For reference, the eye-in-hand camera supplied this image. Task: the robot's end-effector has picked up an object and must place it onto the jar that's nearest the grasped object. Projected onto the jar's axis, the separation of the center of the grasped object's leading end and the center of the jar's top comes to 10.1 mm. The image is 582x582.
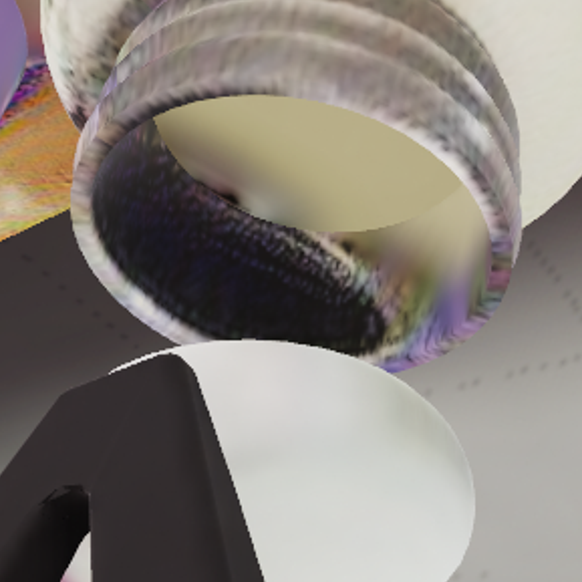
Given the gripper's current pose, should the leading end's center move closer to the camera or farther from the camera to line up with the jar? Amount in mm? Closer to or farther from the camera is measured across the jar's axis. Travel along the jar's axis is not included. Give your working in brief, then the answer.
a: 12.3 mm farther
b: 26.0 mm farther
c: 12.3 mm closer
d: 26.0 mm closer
Leading end at (254,454), jar at (286,255)
Gap along the axis ≈ 10.1 mm
Pushed straight on, it lands at (268,384)
Its miss has a component of 128.6 px farther from the camera
Scale that way ≈ 4.95 px/mm
Offset = 128.6 / 4.95 = 26.0 mm
Answer: d

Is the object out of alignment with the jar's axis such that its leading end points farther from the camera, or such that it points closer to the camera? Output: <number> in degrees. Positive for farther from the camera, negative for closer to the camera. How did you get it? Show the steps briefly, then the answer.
If it were straight, the object would be seen about 63° from end-on
It's seen about 56° from end-on
Its tail end leans 63 - 56 = 7° closer to the camera, so its leading end points farther from the camera
Answer: 7

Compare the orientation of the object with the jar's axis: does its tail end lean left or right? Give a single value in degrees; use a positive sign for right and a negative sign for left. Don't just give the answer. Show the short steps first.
Leading end at (254,454)
10 mm back along its center line: (251,530)
If it were straight, that would be at (239,533)
The difference has a component of 11.8 px right
At about 8.78 px/mm, that's 11.8 / 8.78 = 1.3 mm
Its tail end leans asin(1.3 / 10) = 7° that way, so its leading end points left
Answer: 7
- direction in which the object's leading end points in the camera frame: [0.00, -0.68, 0.73]
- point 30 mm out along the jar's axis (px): (231,520)
